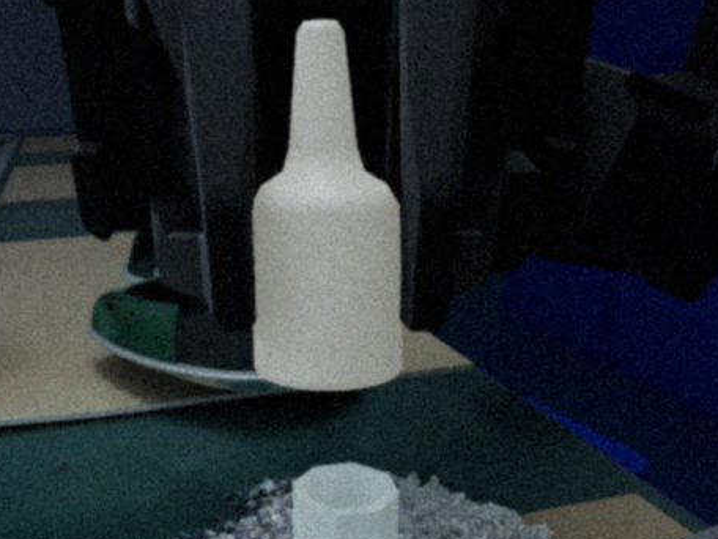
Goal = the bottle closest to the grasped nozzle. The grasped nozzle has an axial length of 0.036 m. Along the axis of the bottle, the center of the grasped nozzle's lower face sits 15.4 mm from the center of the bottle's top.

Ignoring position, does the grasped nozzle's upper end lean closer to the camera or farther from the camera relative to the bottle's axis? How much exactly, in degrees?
farther, 1.8 deg

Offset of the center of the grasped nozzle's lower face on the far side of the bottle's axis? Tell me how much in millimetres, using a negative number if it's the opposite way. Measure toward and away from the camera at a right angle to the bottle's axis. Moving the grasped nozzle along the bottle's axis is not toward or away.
2

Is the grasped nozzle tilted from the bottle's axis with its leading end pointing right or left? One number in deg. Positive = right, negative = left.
-0.8

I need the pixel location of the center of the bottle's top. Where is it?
(344, 487)

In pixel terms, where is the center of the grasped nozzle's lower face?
(327, 364)

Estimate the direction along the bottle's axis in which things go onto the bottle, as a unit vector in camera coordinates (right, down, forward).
[0.03, 0.92, 0.39]

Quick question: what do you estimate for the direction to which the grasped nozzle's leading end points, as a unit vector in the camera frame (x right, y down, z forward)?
[0.02, 0.93, 0.36]

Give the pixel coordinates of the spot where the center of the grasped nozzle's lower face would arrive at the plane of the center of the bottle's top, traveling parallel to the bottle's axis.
(329, 480)
